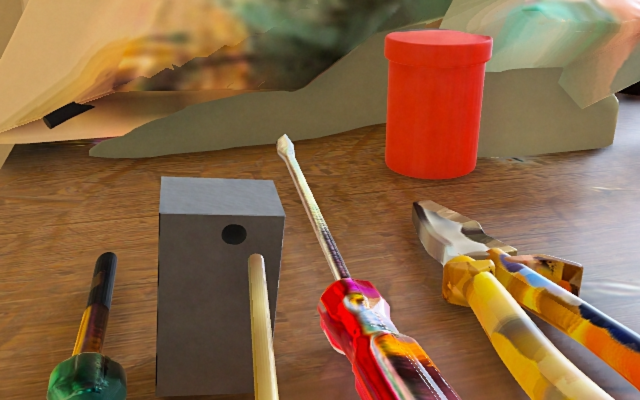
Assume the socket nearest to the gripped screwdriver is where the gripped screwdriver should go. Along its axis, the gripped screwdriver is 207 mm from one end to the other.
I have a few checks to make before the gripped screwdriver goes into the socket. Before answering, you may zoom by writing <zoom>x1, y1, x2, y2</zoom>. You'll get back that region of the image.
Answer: <zoom>170, 190, 310, 330</zoom>
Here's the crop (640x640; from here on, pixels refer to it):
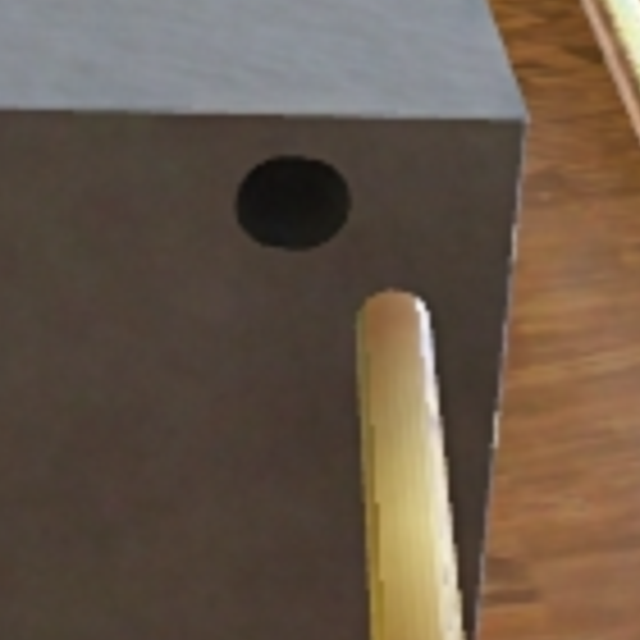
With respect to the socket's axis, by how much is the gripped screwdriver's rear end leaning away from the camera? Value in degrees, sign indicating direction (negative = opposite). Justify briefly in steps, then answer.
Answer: Leading end at (393, 321)
30 mm back along its center line: (382, 562)
If it were straight, that would be at (454, 590)
The difference has a component of 39.4 px towards the camera
At about 16.26 px/mm, that's 39.4 / 16.26 = 2.4 mm
Its rear end leans asin(2.4 / 30) = 5° that way, so its leading end points away from the camera
Answer: -5
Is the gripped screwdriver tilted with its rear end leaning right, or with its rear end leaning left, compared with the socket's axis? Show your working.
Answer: Leading end at (393, 321)
30 mm back along its center line: (382, 562)
If it were straight, that would be at (454, 590)
The difference has a component of 64.9 px left
At about 19.38 px/mm, that's 64.9 / 19.38 = 3.3 mm
Its rear end leans asin(3.3 / 30) = 6° that way, so its leading end points right
Answer: Left
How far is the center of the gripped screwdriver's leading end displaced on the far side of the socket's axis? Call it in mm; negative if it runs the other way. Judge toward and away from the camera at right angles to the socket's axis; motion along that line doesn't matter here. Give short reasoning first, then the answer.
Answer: Leading end at (393, 321), socket at (293, 203)
Gap along the axis ≈ 22.8 mm
Pushed straight in, it lands at (357, 164)
Its miss has a component of 25.4 px towards the camera
Scale that way ≈ 13.22 px/mm
Offset = 25.4 / 13.22 = 1.9 mm
Answer: -1.9
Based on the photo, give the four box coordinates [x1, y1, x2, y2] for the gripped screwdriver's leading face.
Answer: [356, 288, 430, 353]
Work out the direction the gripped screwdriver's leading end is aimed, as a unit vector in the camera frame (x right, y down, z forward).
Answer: [-0.07, -0.33, 0.94]
